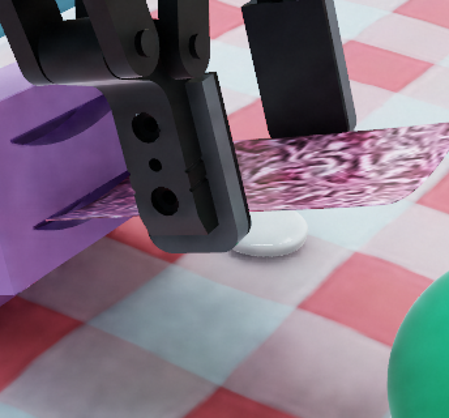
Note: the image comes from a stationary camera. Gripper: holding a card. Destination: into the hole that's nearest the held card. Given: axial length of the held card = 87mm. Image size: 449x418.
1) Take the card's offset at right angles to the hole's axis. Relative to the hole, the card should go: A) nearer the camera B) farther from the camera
B

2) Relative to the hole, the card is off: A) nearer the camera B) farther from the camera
A

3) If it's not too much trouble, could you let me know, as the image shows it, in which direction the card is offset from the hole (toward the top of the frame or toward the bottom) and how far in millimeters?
Toward the top of the frame, 2.4 mm

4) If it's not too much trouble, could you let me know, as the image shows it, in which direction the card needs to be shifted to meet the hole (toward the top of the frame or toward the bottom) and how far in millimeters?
Toward the bottom of the frame, 2.4 mm
